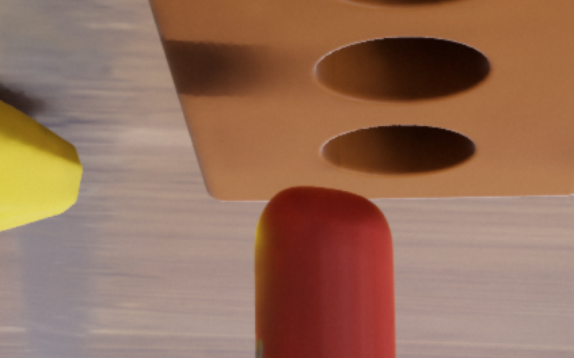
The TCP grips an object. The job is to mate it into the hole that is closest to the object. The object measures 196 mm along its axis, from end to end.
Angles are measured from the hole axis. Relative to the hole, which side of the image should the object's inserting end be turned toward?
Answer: Left
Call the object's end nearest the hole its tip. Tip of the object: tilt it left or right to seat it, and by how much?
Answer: Left by 5°
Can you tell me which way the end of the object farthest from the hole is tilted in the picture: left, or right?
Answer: Left
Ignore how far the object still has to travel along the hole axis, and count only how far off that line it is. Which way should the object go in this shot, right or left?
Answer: It should go right.
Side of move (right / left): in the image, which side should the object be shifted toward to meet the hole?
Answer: Right
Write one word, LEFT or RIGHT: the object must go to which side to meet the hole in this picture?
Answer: RIGHT
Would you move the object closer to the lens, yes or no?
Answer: No
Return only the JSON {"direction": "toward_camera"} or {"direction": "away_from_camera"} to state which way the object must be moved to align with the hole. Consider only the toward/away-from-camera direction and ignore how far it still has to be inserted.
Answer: {"direction": "away_from_camera"}
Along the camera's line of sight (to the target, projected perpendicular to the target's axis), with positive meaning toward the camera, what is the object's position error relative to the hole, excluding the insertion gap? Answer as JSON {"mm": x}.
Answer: {"mm": 2}
